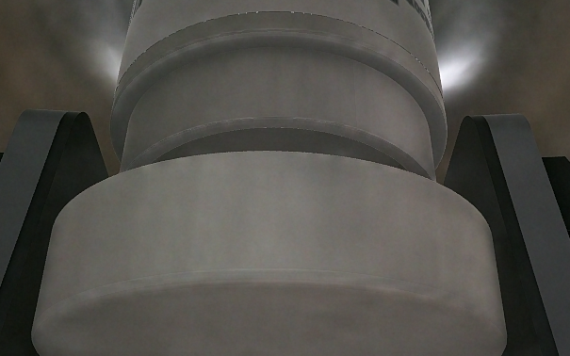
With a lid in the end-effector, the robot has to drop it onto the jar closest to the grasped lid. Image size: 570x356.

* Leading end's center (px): (274, 257)
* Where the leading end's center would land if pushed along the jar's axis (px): (276, 193)
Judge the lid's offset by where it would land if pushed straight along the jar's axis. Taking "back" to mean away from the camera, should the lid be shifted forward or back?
back
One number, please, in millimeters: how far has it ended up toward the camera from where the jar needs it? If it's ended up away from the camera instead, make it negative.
+6 mm
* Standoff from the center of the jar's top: 9 mm
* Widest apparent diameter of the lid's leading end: 440 px
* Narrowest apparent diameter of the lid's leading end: 173 px
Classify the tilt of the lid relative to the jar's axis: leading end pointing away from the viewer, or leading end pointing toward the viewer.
Toward
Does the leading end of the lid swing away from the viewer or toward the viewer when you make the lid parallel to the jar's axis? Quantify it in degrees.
Away, 5.7 degrees
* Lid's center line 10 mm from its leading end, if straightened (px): (272, 338)
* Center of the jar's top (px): (278, 217)
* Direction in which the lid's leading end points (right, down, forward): [-0.01, -0.85, 0.53]
